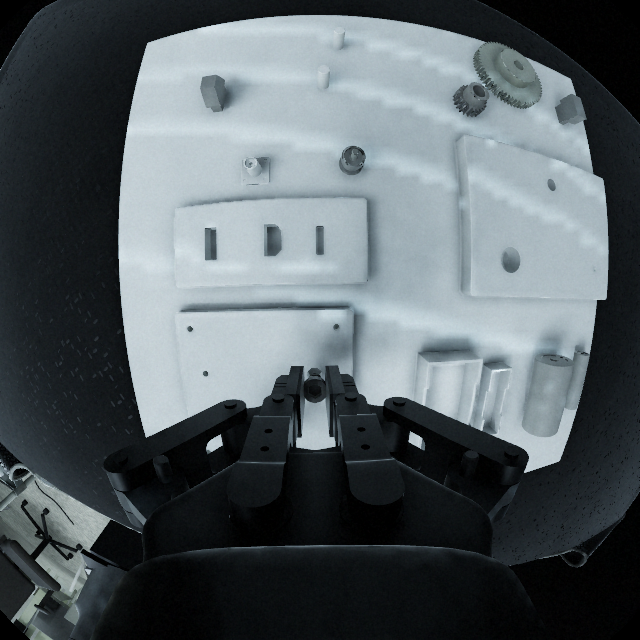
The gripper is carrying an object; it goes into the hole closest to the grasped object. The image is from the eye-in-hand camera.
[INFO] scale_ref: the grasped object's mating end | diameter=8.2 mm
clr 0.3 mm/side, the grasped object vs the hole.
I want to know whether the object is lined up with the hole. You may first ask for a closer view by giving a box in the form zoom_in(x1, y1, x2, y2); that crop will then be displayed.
zoom_in(280, 330, 380, 430)
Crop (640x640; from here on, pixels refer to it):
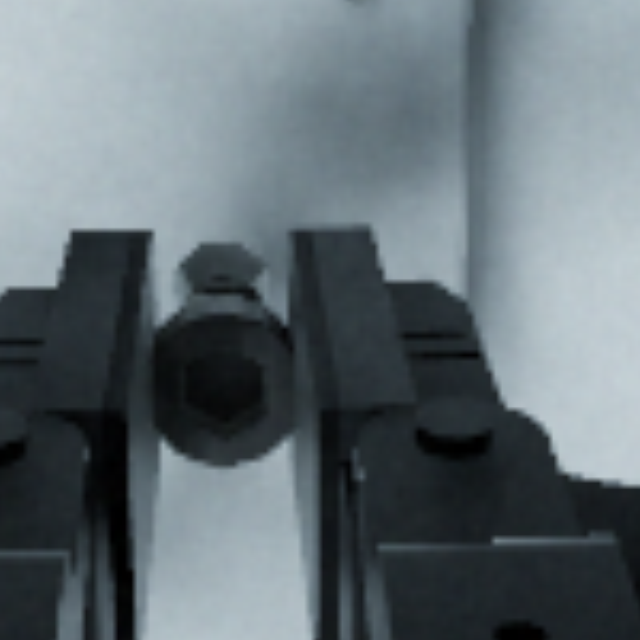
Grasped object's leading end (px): (223, 318)
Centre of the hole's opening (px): (221, 287)
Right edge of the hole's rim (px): (268, 287)
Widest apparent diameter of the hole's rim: 94 px
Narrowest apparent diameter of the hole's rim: 87 px
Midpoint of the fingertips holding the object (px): (224, 371)
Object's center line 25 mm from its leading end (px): (223, 382)
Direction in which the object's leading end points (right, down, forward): [-0.02, -0.01, 1.00]
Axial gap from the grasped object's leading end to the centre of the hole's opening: 3.3 mm
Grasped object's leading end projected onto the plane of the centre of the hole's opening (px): (223, 306)
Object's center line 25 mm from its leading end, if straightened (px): (223, 431)
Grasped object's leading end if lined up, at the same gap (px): (221, 299)
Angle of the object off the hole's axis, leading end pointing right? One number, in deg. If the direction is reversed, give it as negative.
0
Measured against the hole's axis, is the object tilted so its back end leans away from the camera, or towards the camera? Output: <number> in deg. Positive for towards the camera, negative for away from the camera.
+10
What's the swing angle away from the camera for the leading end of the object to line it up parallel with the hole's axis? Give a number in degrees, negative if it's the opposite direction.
-10
